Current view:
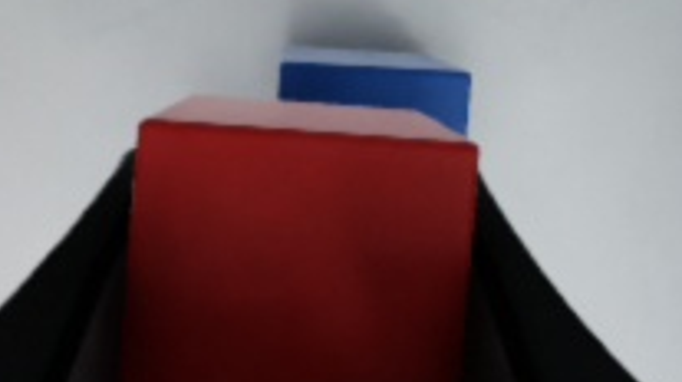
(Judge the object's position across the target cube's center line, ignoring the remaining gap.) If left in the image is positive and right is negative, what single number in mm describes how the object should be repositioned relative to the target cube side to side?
-19.2 mm

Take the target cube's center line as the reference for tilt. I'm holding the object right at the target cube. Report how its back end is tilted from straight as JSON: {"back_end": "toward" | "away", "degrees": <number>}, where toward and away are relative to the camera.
{"back_end": "toward", "degrees": 4}

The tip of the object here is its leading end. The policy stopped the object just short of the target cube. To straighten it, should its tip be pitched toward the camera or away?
Its tip should be pitched toward the camera.

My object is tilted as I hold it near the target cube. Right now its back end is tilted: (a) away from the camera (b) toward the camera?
b
